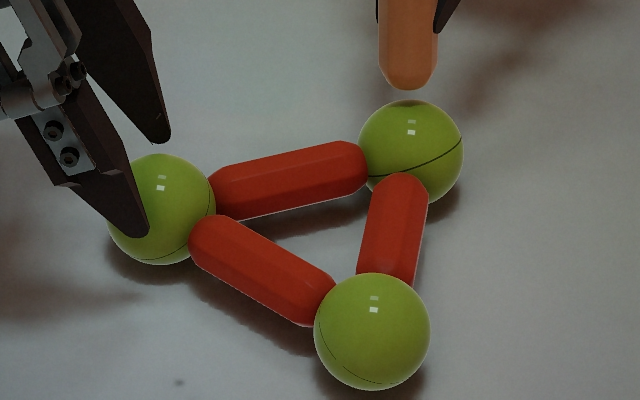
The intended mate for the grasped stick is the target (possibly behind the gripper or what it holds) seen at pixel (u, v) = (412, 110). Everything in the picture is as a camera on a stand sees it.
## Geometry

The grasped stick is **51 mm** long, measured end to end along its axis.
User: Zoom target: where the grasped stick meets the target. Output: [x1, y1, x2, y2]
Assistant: [310, 0, 480, 170]
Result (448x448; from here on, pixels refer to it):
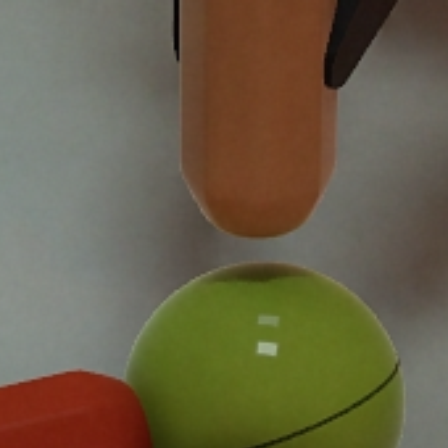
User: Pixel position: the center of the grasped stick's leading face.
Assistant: [257, 213]
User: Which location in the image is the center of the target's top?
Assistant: [271, 292]
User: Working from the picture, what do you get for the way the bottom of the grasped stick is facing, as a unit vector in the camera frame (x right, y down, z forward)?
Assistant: [0.01, 0.82, 0.57]
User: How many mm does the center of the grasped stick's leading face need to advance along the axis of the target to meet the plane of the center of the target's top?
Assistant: 4.0 mm
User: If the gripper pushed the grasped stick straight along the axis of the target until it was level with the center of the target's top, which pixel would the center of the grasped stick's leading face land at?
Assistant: [256, 239]
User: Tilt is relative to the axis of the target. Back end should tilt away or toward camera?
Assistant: toward
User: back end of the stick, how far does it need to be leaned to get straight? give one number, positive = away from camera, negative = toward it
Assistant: -6°
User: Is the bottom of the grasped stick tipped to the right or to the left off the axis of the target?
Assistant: right
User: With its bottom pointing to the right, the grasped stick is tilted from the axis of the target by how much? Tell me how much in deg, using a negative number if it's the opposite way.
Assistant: 3
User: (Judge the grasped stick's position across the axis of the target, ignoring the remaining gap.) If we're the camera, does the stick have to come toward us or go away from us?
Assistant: toward us
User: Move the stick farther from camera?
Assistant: No
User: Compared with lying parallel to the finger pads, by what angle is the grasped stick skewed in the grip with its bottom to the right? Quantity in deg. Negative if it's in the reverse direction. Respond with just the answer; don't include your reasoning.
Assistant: 0
